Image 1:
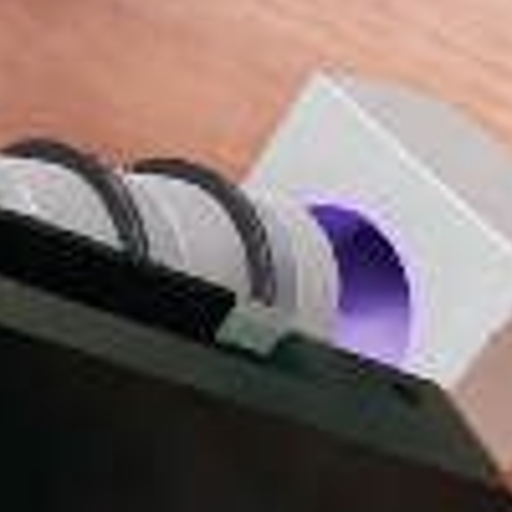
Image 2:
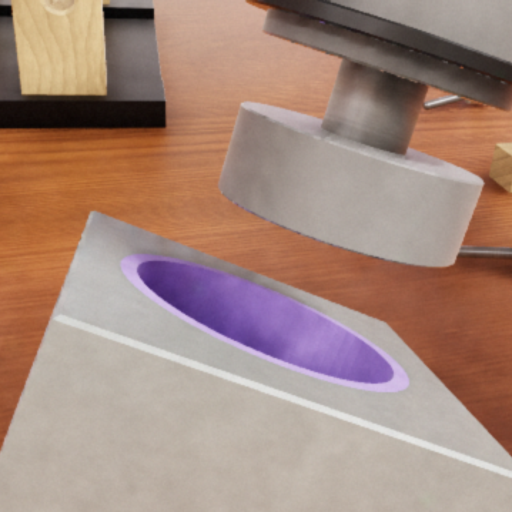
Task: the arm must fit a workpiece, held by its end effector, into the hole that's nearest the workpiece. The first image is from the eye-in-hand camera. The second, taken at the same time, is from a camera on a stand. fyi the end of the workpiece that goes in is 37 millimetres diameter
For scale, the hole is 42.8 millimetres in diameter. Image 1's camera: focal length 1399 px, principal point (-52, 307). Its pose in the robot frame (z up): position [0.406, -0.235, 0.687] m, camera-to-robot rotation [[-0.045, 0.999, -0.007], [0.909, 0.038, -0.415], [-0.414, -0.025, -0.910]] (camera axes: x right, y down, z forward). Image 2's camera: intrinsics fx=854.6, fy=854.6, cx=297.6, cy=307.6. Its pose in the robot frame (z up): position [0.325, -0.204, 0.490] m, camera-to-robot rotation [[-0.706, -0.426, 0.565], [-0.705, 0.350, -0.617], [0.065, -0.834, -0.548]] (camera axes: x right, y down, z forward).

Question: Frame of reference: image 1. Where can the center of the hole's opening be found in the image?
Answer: (315, 316)

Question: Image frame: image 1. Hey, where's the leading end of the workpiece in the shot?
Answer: (249, 290)

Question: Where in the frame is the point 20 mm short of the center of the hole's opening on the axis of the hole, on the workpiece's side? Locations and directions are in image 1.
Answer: (244, 312)

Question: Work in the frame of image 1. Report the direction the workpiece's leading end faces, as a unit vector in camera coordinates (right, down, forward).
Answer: [0.71, 0.01, 0.70]

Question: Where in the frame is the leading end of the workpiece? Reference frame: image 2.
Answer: (336, 221)

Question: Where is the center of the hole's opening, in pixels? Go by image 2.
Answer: (267, 318)

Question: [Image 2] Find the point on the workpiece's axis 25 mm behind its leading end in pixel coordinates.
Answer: (391, 55)

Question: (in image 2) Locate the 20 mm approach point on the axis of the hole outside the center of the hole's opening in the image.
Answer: (319, 199)

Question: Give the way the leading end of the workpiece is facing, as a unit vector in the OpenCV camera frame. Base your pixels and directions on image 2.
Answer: [-0.30, 0.91, 0.28]

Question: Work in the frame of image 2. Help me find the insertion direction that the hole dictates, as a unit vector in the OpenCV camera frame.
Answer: [-0.39, 0.90, 0.19]

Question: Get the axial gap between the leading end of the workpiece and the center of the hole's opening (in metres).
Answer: 0.0181 m

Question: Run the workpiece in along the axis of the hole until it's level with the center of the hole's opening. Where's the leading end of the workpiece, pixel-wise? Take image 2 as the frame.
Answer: (289, 329)

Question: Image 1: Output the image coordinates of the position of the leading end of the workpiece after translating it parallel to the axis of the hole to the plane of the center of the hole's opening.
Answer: (312, 295)

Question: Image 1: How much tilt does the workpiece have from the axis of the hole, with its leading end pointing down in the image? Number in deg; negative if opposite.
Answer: -1

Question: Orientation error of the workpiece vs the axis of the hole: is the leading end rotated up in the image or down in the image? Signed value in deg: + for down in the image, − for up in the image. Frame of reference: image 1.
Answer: -1

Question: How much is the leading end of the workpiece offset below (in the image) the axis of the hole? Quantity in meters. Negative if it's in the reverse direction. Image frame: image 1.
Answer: -0.0040

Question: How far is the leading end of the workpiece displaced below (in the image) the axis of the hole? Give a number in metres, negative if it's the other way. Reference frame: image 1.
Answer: -0.0040

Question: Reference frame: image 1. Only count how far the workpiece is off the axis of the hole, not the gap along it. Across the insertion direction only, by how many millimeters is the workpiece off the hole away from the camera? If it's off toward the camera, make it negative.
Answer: +0.9 mm

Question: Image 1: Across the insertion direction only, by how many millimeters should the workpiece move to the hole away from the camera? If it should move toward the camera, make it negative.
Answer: -0.9 mm

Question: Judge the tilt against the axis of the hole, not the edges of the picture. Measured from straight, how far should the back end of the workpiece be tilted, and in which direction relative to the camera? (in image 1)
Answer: 8°, away from the camera

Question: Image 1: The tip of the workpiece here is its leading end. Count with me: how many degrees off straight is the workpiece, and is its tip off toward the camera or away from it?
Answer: 8 degrees, away from the camera.

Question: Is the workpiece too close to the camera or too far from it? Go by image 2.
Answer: Too close

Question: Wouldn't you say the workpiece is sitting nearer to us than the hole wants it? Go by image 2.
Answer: Yes
